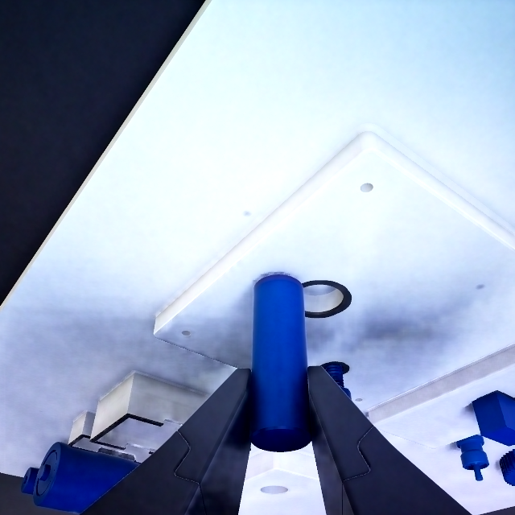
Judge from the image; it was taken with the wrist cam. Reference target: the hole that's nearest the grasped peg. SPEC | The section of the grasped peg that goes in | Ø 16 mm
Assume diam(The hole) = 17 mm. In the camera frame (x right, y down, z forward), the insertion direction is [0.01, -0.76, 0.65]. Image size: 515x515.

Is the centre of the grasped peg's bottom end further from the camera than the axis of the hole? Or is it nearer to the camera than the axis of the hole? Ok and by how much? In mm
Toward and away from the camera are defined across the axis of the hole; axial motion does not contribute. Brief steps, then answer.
Leading end at (278, 289), hole at (317, 300)
Gap along the axis ≈ 2.5 mm
Pushed straight in, it lands at (278, 283)
Its miss has a component of 18.8 px nearer to the camera
Scale that way ≈ 1.81 px/mm
Offset = 18.8 / 1.81 = 10.4 mm
So: Nearer, 10.4 mm
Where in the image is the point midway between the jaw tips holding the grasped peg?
(285, 375)
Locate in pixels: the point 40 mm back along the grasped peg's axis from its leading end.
(281, 406)
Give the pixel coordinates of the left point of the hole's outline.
(292, 301)
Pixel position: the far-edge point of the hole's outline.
(318, 314)
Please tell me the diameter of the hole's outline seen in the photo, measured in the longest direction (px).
51 px
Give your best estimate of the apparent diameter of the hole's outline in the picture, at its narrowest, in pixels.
30 px
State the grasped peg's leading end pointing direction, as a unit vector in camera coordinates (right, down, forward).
[0.01, -0.75, 0.66]
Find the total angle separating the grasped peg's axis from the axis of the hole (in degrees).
1 degree
